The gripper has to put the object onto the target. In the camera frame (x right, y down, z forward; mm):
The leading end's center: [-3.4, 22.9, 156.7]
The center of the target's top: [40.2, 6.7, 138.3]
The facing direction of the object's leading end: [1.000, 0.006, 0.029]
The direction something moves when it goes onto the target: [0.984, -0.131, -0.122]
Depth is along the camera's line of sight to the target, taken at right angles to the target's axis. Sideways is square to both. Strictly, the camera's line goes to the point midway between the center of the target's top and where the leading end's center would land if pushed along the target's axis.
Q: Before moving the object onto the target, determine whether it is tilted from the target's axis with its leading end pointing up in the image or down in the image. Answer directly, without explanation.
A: down
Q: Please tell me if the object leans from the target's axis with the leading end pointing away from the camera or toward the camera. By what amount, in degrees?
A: away, 10 deg
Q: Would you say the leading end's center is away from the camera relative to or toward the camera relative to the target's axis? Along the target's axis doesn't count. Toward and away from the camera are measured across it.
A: away
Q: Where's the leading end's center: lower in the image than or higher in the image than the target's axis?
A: lower
